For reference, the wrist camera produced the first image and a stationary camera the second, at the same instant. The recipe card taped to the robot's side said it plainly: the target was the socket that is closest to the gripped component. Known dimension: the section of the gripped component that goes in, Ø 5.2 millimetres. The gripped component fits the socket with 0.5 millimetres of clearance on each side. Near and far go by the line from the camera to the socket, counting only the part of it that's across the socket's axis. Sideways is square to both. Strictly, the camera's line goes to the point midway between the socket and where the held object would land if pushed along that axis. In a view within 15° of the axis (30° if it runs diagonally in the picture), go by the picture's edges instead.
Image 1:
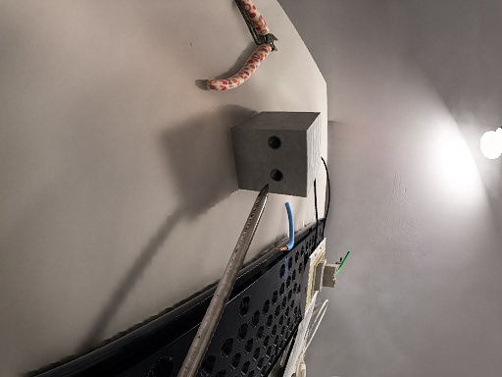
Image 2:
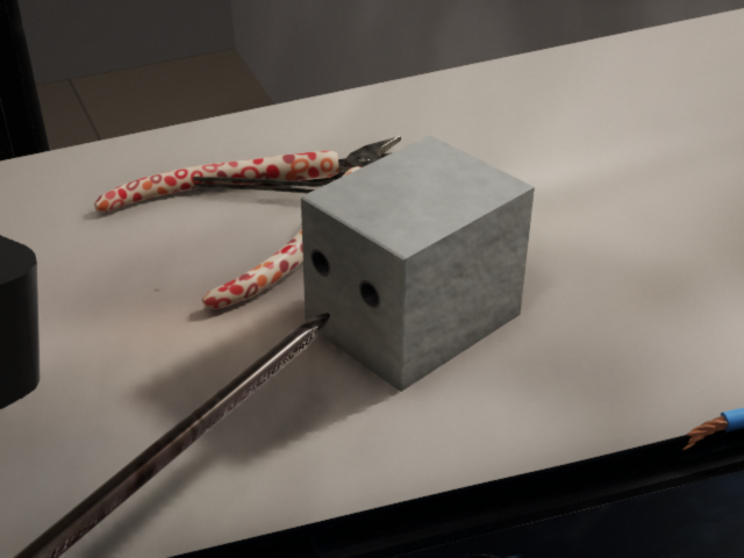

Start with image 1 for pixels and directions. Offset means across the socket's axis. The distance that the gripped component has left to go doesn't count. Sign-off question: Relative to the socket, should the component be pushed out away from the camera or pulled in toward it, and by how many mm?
Out away from the camera, 0.7 mm

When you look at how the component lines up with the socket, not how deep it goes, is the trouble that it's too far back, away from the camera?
No

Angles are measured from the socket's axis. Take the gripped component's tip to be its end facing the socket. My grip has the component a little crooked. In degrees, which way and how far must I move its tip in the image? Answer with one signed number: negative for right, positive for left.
-11°

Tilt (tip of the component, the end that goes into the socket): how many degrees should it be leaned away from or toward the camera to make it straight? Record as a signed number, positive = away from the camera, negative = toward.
9°

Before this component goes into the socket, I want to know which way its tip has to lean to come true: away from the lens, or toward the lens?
Away from the lens

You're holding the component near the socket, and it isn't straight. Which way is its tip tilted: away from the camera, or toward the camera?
toward
